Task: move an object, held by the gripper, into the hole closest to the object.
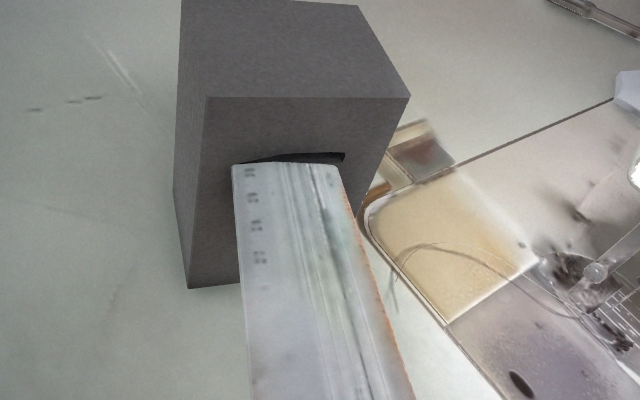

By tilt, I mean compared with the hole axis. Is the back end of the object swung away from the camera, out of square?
No

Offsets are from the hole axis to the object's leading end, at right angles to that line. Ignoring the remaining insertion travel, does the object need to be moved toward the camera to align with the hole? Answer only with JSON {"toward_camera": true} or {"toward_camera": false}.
{"toward_camera": false}

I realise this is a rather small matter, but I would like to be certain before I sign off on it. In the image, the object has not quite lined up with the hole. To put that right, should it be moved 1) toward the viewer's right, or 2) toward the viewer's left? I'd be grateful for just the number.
1

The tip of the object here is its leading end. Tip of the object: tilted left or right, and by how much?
Right by 4°
